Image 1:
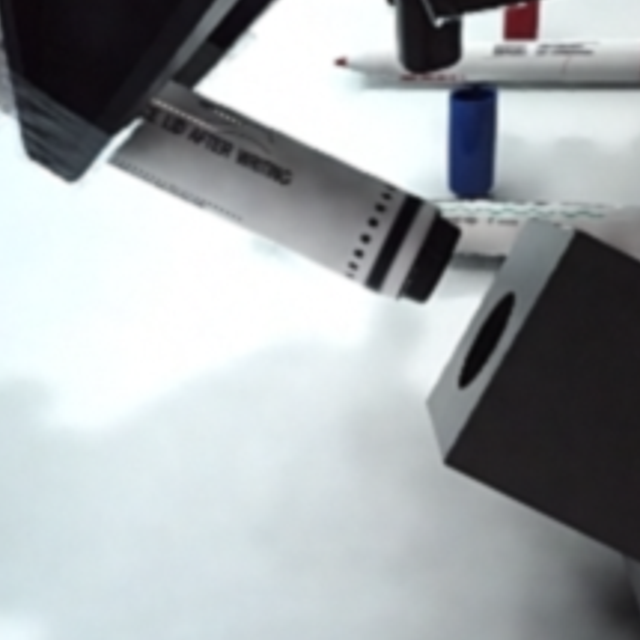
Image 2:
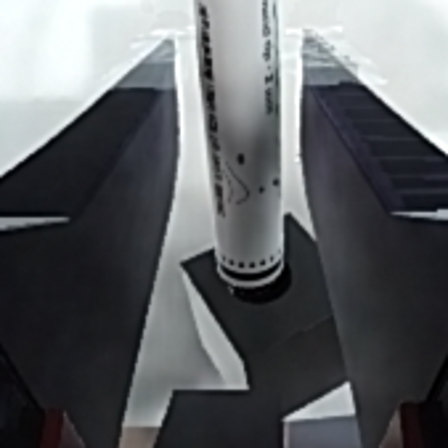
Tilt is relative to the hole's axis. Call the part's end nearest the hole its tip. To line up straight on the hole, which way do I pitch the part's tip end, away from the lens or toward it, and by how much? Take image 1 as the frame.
Away from the lens, 5°

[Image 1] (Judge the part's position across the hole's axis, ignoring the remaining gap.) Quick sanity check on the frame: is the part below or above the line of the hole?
Above

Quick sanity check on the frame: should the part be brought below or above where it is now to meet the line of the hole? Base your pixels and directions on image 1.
Below

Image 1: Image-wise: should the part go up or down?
Down

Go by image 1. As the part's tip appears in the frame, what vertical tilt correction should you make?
Tip tilted down

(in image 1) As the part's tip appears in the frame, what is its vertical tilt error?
Tip tilted up

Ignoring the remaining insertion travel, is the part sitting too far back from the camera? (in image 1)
No.

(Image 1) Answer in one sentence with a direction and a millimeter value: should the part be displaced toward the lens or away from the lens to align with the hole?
It should be displaced 5.9 mm away from the lens.

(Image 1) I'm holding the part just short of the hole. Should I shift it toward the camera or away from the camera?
I should shift it away from the camera.
